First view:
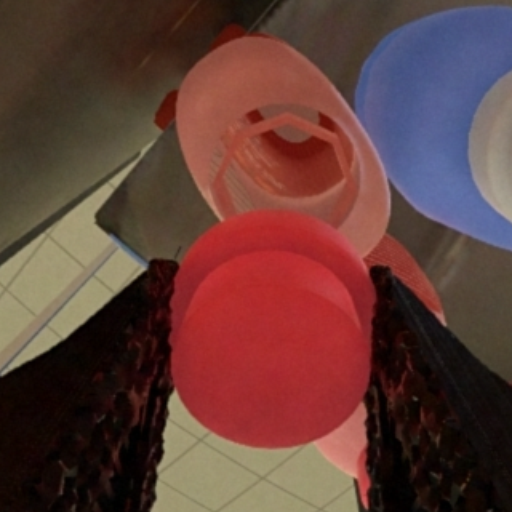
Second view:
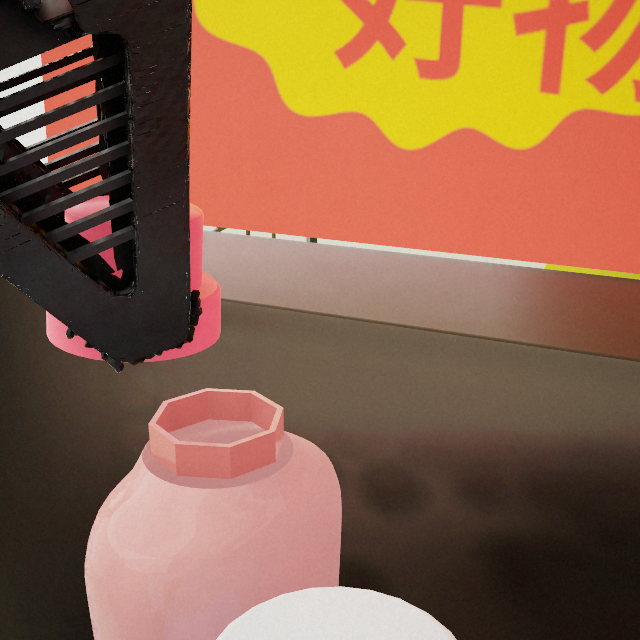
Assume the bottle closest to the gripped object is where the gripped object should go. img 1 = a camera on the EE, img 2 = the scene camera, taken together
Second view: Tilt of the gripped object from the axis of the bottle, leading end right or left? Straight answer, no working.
left

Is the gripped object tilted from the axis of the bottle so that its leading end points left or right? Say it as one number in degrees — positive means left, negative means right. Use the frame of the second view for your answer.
4

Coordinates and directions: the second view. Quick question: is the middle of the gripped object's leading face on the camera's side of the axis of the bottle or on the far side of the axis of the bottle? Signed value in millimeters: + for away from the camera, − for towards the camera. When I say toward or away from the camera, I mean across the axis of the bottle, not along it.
-0.4

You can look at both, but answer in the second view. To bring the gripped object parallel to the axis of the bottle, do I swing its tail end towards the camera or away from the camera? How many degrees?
0°

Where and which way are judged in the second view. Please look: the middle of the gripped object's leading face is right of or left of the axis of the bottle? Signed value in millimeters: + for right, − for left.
-16.8

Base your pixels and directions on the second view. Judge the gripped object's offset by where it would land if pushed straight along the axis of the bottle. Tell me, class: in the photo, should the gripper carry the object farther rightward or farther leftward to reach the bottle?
It should carry it farther rightward.
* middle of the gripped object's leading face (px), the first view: (272, 304)
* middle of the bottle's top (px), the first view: (284, 187)
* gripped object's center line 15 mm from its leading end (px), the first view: (271, 339)
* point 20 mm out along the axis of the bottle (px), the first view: (284, 215)
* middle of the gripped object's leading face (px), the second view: (135, 330)
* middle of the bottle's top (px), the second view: (217, 415)
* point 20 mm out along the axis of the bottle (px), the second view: (214, 333)
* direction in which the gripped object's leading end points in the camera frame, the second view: [-0.07, 0.94, 0.33]
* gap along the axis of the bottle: 21.9 mm
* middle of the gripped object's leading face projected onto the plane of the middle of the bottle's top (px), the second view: (142, 421)
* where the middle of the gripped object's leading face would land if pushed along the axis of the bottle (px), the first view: (274, 260)

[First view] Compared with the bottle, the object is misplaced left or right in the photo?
Left

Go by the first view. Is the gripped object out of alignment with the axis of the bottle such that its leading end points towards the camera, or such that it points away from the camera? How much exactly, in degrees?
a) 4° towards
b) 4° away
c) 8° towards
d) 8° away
b

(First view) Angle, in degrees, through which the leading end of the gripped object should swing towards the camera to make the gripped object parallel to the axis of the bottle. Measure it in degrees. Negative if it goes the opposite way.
4
